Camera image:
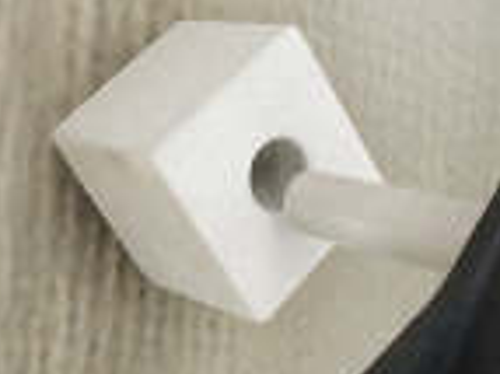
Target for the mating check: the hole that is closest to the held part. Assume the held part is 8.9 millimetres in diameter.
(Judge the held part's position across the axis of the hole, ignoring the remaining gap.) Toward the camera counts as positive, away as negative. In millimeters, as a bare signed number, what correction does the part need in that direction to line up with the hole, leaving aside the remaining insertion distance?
3

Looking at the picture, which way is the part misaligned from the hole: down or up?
Down

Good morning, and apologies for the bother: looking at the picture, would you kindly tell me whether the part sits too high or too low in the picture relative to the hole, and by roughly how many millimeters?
Too low, by 3 mm
